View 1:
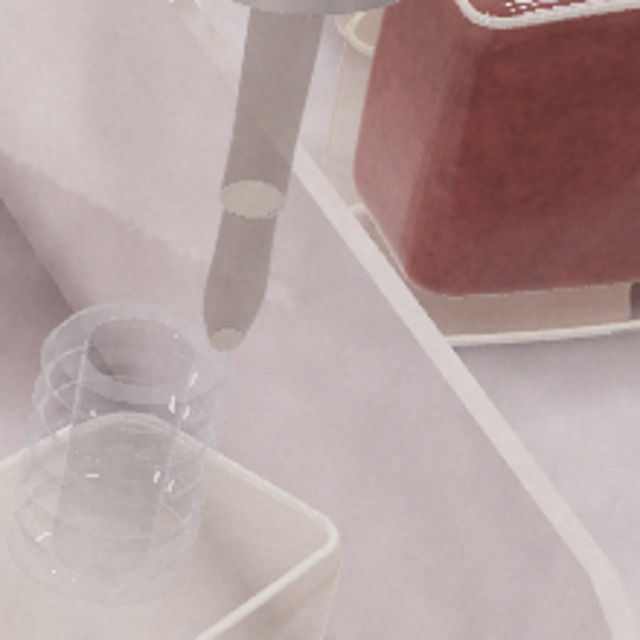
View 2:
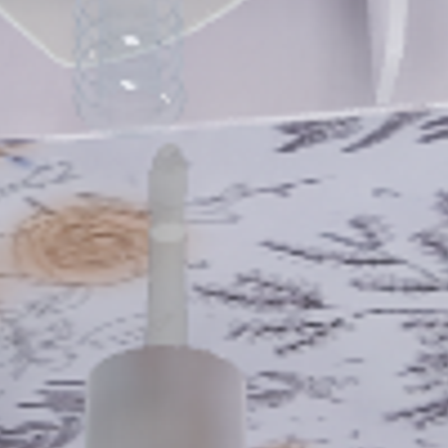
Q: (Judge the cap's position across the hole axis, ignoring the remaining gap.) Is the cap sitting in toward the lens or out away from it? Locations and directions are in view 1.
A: in

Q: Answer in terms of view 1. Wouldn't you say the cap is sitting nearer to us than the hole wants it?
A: Yes

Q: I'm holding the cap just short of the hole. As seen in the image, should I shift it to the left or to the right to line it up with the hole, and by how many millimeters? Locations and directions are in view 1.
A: To the left, 4.8 mm

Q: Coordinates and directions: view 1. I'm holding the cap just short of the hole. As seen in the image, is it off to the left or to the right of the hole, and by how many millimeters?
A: To the right, 4.8 mm

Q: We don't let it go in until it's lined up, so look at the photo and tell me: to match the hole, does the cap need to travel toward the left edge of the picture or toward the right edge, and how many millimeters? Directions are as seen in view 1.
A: Toward the left edge, 4.8 mm

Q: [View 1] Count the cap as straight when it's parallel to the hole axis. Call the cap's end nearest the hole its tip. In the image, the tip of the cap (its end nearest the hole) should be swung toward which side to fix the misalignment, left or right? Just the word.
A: left

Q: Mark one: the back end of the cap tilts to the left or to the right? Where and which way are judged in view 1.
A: left

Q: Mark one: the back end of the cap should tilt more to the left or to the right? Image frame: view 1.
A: right
